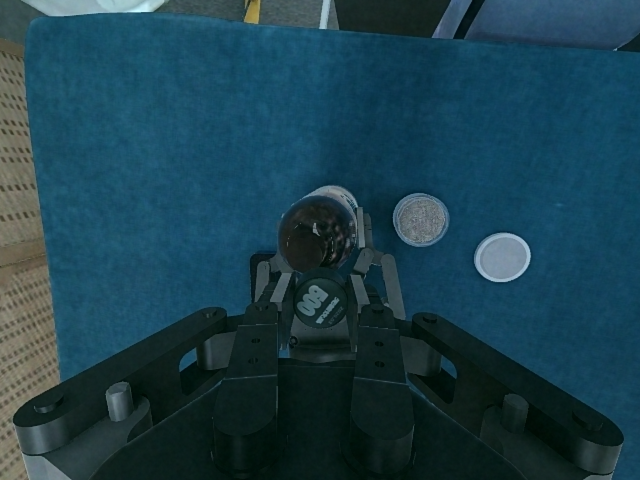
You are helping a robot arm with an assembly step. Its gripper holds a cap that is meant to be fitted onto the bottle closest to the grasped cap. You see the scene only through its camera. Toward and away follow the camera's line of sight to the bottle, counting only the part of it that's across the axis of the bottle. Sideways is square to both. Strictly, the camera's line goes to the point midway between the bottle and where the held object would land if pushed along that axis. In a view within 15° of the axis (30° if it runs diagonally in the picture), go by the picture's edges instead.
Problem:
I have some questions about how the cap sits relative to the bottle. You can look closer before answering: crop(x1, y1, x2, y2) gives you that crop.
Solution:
crop(240, 210, 390, 360)
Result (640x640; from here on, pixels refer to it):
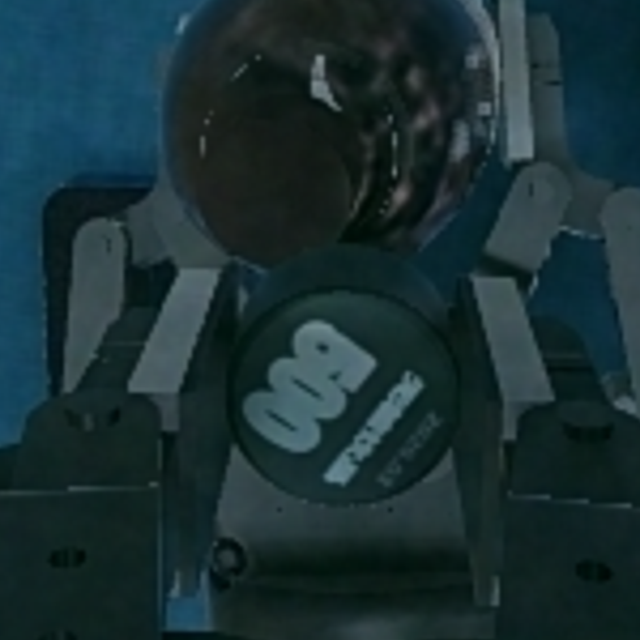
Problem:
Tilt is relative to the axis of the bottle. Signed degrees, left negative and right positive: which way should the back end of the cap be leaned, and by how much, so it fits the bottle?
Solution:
-6°
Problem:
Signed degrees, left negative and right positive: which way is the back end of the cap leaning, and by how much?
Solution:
+6°
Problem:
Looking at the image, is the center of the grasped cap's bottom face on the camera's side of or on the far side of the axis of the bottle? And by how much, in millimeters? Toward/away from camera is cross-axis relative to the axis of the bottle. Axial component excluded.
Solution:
2.3 mm to the far side
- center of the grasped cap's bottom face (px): [345, 347]
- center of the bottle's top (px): [273, 194]
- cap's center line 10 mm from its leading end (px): [343, 381]
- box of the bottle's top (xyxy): [195, 117, 352, 269]
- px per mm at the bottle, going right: 6.6
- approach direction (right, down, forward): [0.14, -0.24, 0.96]
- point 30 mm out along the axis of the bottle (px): [228, 262]
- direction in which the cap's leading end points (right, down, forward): [0.02, -0.25, 0.97]
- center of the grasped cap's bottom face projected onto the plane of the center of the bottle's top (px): [374, 260]
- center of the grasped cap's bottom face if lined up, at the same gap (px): [224, 269]
